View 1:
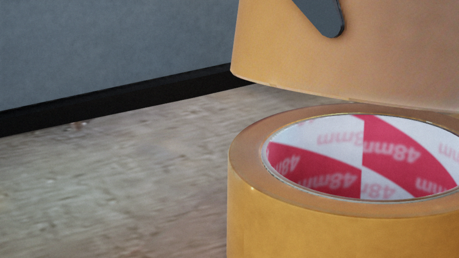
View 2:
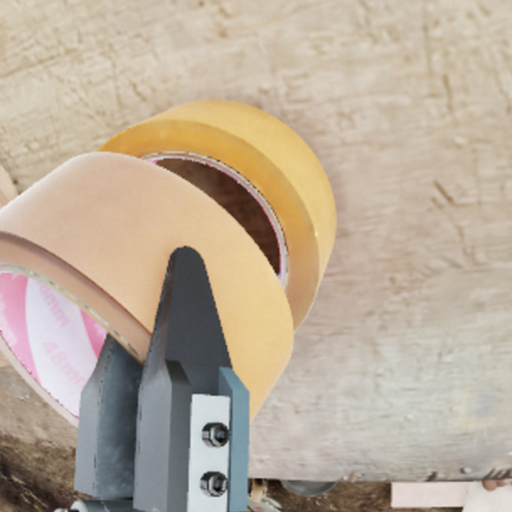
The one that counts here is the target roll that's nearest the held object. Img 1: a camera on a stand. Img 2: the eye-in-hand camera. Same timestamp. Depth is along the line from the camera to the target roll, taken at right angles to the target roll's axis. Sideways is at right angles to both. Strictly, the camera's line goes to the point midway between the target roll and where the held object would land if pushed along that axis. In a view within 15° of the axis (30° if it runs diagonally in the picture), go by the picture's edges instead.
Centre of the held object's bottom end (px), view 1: (374, 91)
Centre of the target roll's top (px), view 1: (371, 154)
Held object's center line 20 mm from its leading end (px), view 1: (382, 36)
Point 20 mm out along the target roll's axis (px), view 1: (373, 103)
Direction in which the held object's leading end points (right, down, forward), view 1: [-0.13, 0.98, 0.12]
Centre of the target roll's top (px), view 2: (184, 254)
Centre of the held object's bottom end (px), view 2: (155, 285)
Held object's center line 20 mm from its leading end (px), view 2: (120, 323)
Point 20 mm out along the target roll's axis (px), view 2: (161, 278)
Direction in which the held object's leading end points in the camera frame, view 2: [0.54, -0.54, 0.64]
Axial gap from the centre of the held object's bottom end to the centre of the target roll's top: 24.2 mm
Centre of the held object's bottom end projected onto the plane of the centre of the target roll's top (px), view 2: (183, 255)
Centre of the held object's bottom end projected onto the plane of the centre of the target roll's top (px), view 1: (370, 153)
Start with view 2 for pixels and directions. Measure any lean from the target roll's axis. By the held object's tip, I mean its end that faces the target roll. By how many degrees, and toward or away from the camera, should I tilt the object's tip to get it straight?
17 degrees, away from the camera.
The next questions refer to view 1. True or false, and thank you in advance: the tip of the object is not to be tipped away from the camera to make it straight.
False
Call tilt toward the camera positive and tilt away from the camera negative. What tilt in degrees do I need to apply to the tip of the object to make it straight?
-17°
